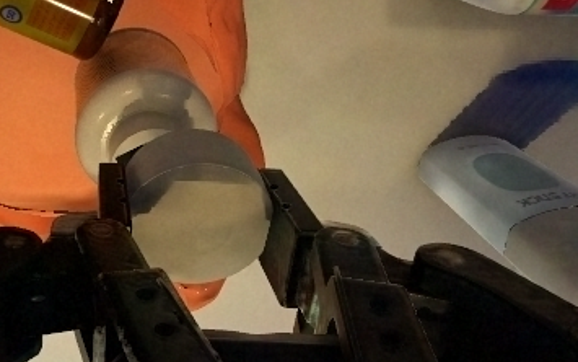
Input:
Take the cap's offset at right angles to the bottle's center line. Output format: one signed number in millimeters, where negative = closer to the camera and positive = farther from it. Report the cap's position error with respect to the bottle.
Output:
-14
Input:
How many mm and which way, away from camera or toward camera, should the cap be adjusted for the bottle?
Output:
14 mm away from the camera.
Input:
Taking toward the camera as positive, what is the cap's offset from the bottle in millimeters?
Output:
14 mm
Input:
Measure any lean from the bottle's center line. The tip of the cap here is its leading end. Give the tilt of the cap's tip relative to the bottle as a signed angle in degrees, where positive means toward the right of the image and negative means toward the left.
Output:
+4°
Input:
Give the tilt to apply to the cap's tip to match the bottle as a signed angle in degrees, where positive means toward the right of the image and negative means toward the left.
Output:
-4°
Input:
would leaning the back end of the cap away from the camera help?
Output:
no
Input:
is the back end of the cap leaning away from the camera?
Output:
yes
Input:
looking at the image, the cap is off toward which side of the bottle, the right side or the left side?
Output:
the right side
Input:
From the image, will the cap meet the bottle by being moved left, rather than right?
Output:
Yes
